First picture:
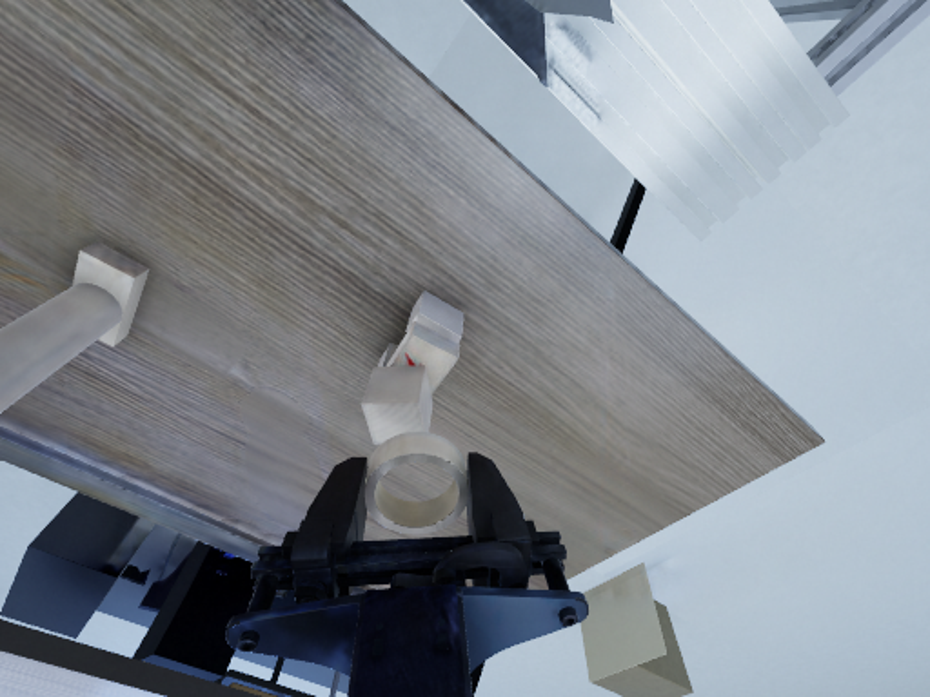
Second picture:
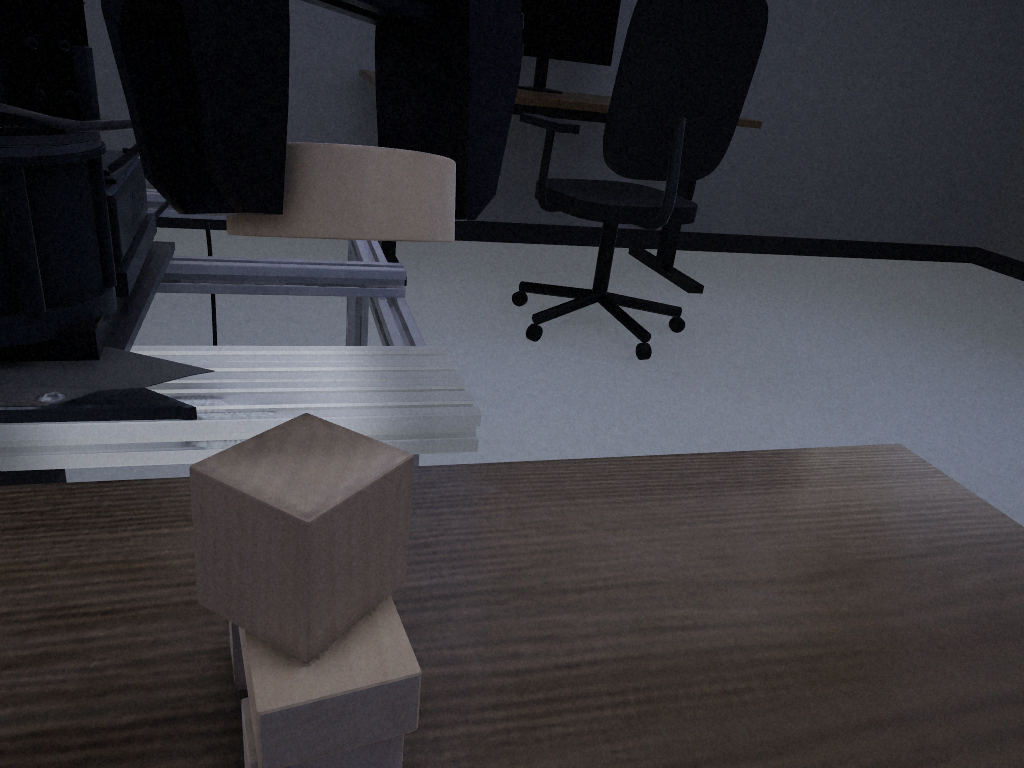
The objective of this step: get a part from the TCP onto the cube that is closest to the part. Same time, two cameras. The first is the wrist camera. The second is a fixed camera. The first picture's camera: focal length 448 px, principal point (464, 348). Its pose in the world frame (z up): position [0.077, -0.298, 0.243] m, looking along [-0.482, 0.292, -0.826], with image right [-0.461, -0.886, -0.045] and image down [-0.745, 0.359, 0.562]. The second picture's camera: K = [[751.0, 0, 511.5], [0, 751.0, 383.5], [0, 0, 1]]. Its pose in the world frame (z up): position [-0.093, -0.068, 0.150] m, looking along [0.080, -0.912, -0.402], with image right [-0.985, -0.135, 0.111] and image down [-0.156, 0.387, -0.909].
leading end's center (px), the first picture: (417, 471)
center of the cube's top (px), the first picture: (394, 424)
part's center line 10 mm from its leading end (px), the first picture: (417, 487)
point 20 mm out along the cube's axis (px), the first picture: (387, 454)
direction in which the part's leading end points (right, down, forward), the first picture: [-0.09, -0.39, 0.91]
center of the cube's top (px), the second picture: (306, 458)
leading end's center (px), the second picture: (344, 238)
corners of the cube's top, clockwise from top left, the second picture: (187, 463), (307, 409), (417, 454), (306, 522)
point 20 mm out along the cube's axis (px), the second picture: (307, 360)
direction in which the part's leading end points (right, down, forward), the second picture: [-0.03, 0.98, 0.19]
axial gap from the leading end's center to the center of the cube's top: 38 mm
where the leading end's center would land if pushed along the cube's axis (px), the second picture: (340, 414)
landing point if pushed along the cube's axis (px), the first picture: (427, 412)
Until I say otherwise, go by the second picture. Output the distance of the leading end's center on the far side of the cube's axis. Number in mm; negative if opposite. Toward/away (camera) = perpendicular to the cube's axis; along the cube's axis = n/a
18
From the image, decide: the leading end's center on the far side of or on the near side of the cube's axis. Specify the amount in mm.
18 mm to the far side
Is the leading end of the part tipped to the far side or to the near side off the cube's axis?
near side
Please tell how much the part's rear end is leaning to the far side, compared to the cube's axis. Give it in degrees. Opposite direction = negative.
13
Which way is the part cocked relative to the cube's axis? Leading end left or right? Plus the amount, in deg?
1° right
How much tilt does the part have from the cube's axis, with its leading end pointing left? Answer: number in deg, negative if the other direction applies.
-1
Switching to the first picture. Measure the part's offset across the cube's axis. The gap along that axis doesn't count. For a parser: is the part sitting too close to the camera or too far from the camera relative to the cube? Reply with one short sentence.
It is too close to the camera.
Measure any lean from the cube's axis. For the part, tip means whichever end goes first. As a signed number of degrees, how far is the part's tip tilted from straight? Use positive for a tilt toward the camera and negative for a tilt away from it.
-12°
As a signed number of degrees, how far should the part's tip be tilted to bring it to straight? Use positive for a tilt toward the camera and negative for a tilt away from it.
+12°
